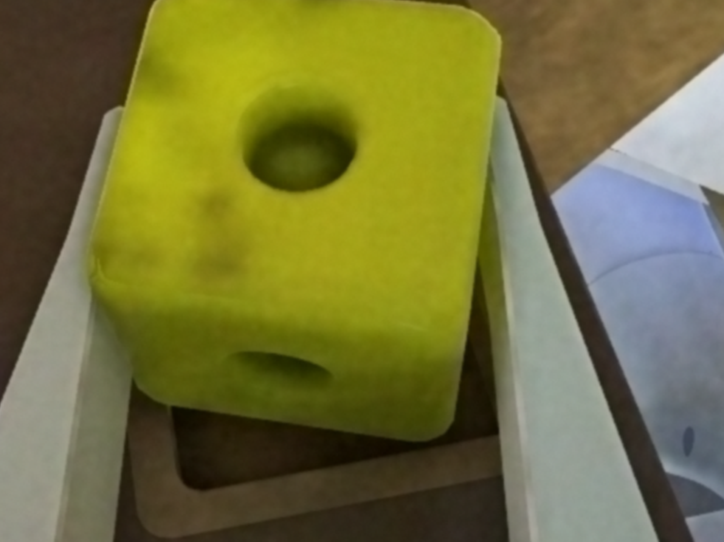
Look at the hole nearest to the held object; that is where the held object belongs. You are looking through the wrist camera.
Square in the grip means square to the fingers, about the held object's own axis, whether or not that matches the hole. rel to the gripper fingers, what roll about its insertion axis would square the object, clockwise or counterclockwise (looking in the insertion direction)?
counterclockwise

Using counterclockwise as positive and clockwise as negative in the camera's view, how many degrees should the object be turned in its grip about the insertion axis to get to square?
+9°

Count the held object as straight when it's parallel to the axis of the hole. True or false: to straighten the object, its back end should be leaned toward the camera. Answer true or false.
false

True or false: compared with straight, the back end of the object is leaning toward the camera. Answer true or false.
true

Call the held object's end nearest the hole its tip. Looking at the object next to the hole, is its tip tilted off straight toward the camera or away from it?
Its tip is tilted off away from the camera.

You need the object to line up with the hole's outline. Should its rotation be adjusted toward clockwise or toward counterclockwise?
It should be adjusted toward counterclockwise.

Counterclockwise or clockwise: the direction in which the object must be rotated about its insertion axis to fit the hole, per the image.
counterclockwise
